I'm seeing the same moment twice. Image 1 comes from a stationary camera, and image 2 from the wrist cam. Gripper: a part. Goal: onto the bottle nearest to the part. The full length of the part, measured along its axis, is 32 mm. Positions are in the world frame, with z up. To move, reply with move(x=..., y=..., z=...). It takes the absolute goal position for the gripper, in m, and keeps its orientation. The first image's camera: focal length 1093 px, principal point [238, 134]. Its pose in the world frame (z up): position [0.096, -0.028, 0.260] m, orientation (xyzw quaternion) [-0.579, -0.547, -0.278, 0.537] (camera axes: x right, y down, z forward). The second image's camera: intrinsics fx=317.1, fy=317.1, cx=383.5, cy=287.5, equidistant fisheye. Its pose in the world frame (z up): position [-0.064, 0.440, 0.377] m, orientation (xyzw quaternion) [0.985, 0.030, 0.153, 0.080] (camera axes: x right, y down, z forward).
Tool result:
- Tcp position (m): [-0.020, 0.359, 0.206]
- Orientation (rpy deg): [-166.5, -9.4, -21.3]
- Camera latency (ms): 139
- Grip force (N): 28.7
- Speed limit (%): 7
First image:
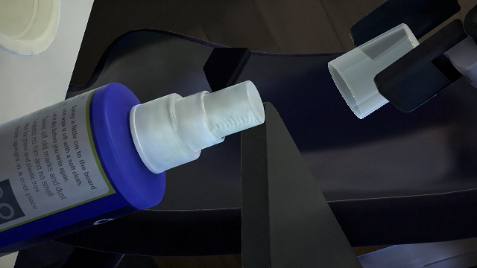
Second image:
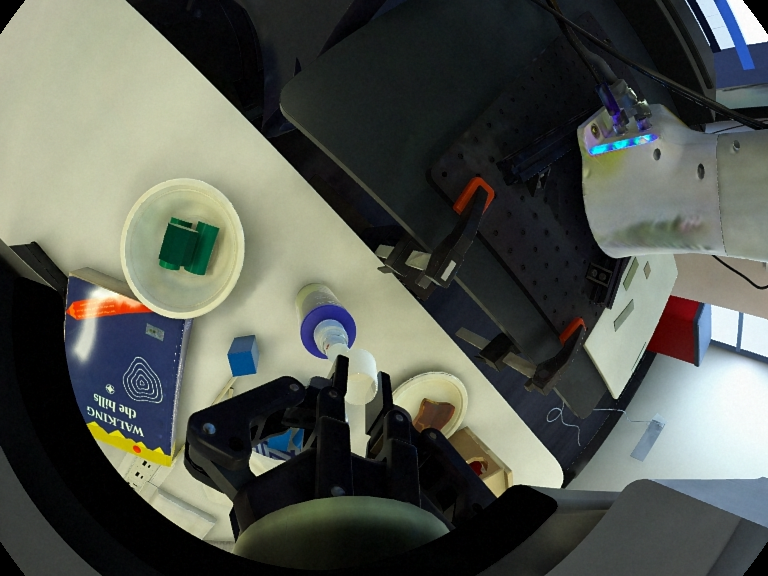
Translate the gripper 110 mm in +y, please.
move(x=-0.020, y=0.469, z=0.206)
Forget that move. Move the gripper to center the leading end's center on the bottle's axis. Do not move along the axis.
move(x=-0.026, y=0.355, z=0.206)
